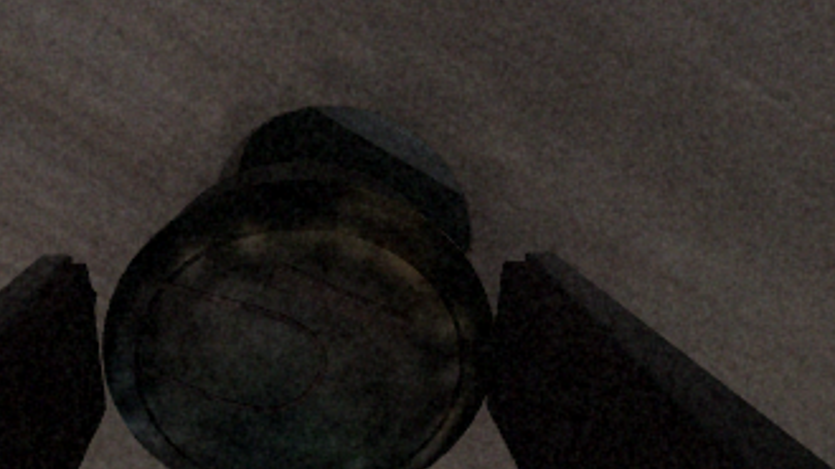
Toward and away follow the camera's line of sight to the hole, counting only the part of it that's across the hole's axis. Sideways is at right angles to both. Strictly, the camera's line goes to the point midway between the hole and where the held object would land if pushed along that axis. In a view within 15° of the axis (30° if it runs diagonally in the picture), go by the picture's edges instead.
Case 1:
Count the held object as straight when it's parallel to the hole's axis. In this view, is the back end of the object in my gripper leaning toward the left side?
No
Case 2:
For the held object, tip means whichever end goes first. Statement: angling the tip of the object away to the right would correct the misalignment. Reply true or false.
true
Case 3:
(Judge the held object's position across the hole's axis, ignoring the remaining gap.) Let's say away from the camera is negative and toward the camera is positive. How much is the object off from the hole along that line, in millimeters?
+2.8 mm
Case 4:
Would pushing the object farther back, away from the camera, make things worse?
No
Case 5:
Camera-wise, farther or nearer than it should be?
Nearer
